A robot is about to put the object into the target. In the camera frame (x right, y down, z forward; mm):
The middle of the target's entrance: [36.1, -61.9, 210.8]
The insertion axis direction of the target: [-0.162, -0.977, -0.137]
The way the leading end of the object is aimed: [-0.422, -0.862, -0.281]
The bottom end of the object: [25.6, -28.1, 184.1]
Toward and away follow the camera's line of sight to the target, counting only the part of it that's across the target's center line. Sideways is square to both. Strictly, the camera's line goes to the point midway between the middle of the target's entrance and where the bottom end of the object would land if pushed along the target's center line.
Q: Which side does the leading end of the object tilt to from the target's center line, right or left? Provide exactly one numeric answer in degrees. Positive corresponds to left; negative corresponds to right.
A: 14

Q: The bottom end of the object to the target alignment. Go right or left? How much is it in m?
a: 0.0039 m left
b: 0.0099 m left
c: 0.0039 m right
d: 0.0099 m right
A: d

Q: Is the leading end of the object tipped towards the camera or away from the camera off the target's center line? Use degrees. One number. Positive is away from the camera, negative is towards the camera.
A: -12

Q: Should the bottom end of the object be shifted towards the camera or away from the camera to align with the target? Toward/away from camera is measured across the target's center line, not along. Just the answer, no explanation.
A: away
